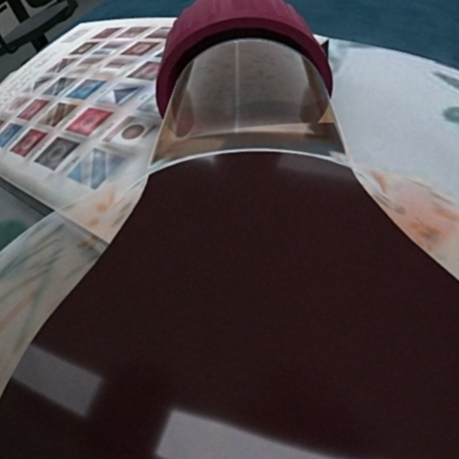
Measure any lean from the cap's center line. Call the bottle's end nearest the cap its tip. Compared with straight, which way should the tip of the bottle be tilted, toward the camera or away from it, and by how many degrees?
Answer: Toward the camera, 6°

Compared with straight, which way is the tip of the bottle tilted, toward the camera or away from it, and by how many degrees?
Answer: Away from the camera, 6°

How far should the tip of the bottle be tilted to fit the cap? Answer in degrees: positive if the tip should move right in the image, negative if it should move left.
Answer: -4°
